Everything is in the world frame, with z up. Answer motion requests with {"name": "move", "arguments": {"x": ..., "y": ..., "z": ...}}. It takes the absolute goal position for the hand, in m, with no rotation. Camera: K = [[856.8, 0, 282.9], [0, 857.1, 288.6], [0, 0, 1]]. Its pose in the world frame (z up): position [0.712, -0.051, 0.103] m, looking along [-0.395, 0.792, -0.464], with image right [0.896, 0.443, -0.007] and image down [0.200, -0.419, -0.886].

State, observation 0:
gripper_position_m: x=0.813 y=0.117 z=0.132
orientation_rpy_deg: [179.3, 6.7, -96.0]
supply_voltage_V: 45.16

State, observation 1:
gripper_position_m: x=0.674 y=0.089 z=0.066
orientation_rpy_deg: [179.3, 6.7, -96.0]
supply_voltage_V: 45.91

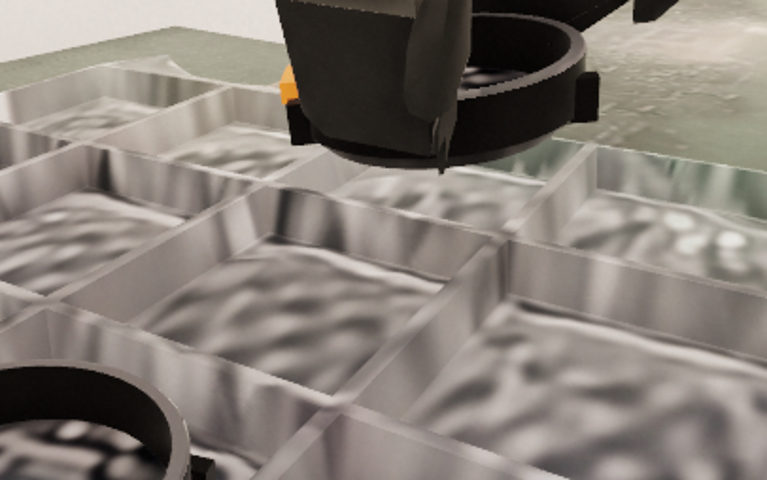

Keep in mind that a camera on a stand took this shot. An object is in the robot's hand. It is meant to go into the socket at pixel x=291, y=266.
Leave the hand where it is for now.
{"name": "move", "arguments": {"x": 0.674, "y": 0.089, "z": 0.066}}

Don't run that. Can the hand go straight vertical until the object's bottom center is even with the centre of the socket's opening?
{"name": "move", "arguments": {"x": 0.674, "y": 0.089, "z": 0.038}}

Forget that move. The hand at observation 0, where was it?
x=0.813 y=0.117 z=0.132

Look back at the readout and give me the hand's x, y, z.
x=0.674 y=0.089 z=0.066
